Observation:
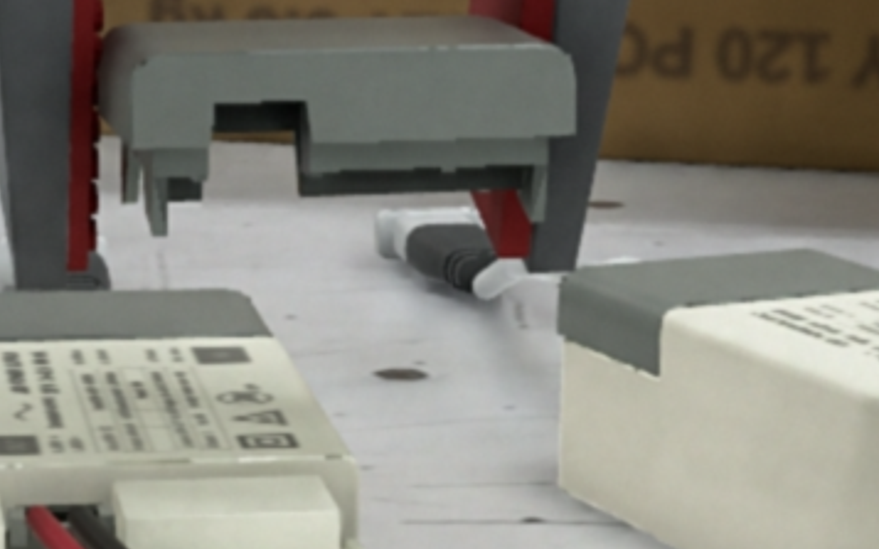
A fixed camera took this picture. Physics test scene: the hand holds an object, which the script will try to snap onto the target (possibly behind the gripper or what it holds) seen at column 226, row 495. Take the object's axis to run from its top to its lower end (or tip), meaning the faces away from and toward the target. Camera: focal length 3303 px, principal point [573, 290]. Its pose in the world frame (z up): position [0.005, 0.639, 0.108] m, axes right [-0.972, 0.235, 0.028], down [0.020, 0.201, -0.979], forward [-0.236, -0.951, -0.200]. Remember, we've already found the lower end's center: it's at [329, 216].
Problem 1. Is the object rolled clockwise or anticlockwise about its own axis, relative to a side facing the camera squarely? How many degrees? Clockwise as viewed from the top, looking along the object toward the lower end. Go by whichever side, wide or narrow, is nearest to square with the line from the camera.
anticlockwise, 10.6°

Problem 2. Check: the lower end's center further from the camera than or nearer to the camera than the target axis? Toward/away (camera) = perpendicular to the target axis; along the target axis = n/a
further

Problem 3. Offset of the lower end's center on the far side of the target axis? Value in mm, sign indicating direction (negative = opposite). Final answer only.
1.5

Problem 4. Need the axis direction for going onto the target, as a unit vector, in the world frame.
[0.00, 0.00, -1.00]

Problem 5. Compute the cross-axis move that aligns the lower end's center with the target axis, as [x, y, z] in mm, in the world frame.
[9.4, 0.0, 0.0]
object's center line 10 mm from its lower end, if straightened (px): [330, 109]

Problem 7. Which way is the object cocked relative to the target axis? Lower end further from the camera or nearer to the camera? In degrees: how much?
nearer, 0.8°

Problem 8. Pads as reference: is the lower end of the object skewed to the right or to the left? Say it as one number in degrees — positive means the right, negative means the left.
0.4
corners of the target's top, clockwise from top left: [111, 481], [320, 474], [343, 509], [125, 517]
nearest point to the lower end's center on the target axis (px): [228, 218]
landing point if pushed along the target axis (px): [325, 491]

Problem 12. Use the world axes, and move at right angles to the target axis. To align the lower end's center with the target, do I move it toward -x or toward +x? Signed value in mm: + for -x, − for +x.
-9.4

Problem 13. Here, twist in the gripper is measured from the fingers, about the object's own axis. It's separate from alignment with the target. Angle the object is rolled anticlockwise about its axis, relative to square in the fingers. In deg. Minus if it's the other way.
0.5

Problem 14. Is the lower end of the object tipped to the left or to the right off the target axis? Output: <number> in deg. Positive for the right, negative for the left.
1.2
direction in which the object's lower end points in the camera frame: [-0.01, 0.98, 0.19]

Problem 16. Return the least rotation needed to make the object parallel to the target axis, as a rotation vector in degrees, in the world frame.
[-1, -1, 0]
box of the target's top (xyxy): [111, 474, 343, 517]
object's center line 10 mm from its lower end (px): [328, 109]
